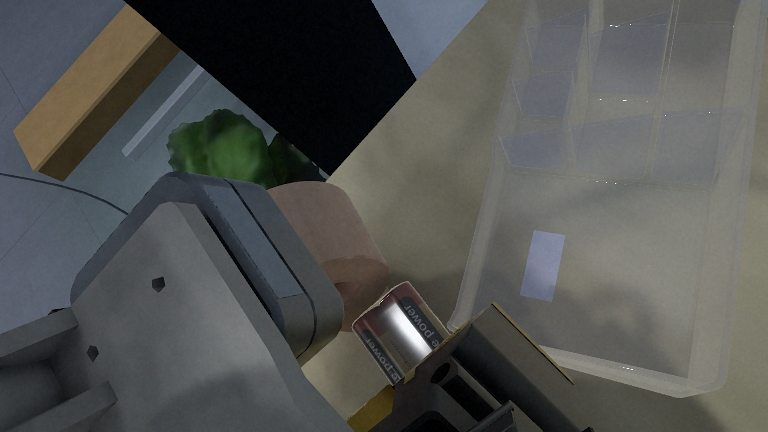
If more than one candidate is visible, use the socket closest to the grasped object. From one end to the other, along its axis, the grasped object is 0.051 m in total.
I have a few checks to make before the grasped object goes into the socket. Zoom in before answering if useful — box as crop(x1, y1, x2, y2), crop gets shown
crop(170, 92, 510, 432)
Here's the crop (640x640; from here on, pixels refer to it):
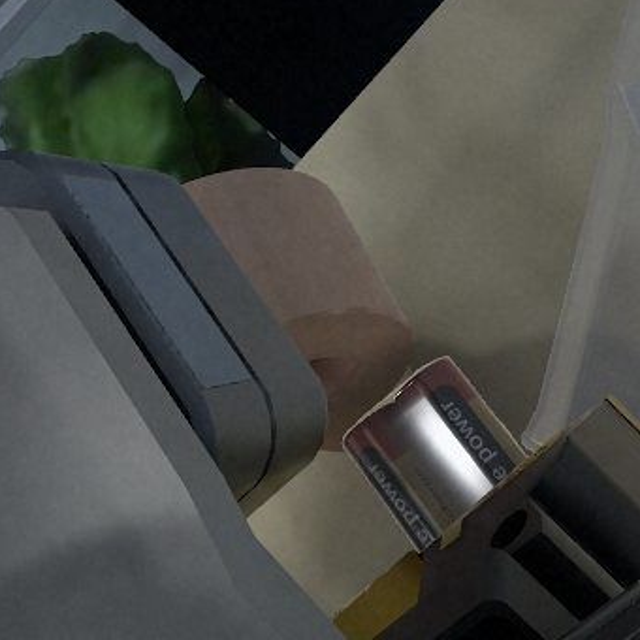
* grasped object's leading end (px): (391, 393)
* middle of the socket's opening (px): (277, 407)
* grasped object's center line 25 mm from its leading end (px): (468, 496)
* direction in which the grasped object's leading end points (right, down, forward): [-0.60, -0.75, 0.29]
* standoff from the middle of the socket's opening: 4.6 mm
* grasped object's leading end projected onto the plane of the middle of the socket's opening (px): (381, 375)
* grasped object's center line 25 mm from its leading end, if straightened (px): (450, 503)

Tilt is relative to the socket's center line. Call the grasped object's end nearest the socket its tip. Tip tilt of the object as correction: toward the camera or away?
As correction, the tip should be tilted 11.4° away from the camera.

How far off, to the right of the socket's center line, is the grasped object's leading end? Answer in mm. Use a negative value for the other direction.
21.1

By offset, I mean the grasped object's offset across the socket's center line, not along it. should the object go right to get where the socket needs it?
no

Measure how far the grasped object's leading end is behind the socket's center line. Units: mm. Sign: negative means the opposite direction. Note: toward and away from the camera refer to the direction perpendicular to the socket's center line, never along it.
9.4

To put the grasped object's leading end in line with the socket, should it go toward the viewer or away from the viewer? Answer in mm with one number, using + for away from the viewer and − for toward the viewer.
-9.4
